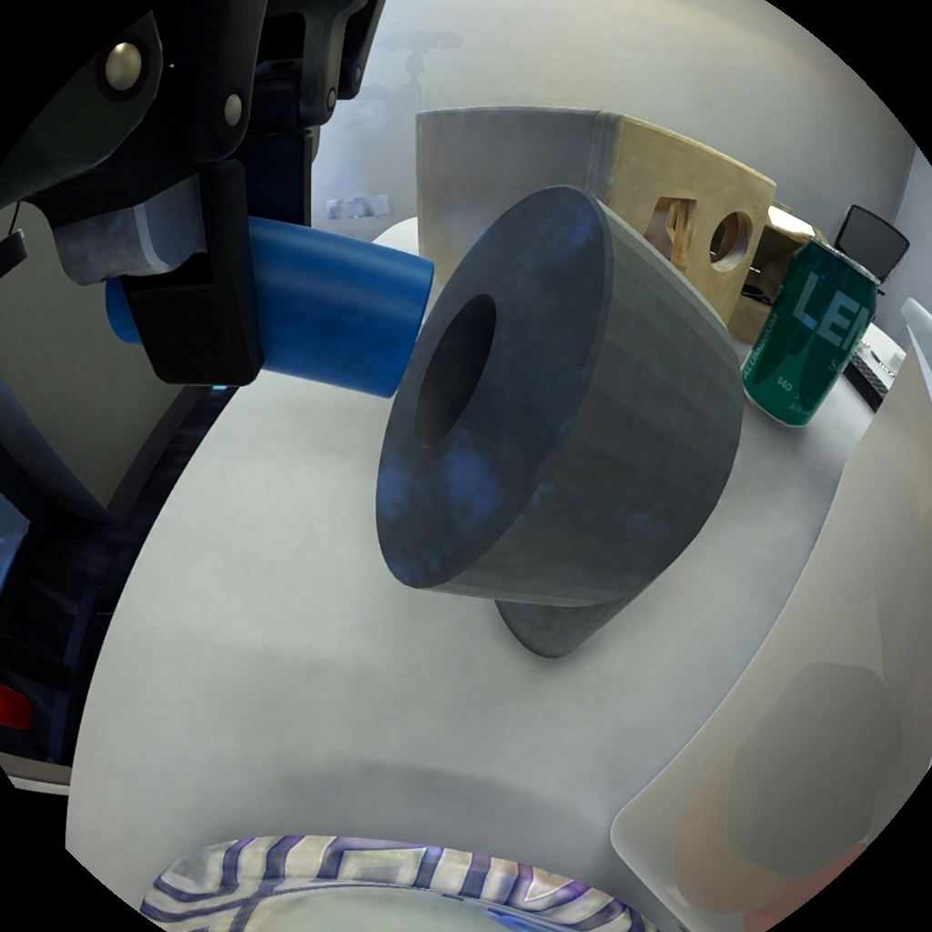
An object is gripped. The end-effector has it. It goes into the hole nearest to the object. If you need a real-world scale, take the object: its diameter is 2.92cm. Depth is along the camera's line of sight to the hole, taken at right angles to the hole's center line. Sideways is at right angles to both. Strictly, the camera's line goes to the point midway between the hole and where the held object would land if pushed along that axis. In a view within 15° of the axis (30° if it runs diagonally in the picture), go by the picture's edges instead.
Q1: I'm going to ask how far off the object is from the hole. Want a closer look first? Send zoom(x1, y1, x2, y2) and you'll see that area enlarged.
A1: zoom(200, 200, 570, 570)
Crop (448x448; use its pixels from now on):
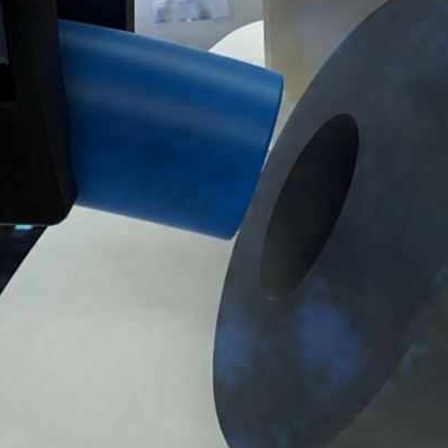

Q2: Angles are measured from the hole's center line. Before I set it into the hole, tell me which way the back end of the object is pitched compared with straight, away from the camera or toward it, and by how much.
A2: Away from the camera by 3.5°

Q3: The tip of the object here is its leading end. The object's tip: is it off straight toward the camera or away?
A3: Toward, by 3.5°.

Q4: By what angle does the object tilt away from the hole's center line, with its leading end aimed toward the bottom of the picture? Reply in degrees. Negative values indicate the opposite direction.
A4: -6.1

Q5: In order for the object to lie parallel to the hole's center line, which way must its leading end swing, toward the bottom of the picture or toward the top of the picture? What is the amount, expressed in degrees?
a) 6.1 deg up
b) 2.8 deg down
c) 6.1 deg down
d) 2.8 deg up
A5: c

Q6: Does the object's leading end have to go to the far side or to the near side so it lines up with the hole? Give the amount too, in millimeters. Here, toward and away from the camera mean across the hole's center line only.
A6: 0.6 mm to the far side

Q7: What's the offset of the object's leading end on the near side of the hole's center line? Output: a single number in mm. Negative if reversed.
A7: 0.6

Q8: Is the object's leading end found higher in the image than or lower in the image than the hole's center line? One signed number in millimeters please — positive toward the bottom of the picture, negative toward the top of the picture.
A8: -4.2

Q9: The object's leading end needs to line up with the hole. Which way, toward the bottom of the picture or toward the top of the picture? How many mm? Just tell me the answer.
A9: 4.2 mm down
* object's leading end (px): (253, 156)
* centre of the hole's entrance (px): (302, 203)
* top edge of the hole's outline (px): (343, 113)
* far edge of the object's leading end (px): (245, 155)
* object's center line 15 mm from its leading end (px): (166, 133)
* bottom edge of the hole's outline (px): (264, 293)
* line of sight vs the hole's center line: 72.3 deg
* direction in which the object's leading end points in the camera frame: [0.92, 0.20, 0.34]
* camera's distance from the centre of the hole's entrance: 8.1 cm
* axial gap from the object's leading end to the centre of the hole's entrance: 11.3 mm
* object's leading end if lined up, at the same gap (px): (243, 179)
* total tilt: 7.0 deg
